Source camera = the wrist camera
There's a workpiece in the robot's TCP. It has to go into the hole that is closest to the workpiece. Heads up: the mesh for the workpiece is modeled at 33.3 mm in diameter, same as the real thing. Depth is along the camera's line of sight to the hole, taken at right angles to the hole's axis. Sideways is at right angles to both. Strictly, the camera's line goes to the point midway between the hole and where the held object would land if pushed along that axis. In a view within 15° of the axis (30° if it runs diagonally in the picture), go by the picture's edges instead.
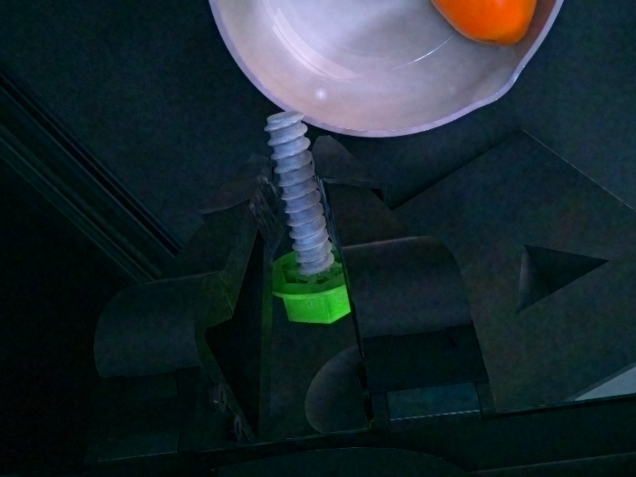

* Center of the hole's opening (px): (350, 386)
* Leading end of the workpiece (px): (324, 302)
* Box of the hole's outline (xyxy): [305, 343, 398, 434]
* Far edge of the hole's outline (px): (329, 359)
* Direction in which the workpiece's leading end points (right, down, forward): [0.19, 0.90, 0.39]
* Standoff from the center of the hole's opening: 28 mm
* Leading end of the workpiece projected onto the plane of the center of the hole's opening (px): (368, 357)
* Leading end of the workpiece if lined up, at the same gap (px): (303, 332)
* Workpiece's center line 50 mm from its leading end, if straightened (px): (227, 182)
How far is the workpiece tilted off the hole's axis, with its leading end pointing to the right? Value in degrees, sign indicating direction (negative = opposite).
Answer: -23
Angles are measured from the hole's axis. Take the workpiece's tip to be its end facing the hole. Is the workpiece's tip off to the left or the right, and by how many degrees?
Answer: The left, 23°
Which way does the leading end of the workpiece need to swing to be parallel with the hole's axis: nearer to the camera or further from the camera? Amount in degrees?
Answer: 0°
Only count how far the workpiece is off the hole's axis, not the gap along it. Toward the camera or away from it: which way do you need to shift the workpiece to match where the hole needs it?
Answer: Toward
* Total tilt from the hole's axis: 23°
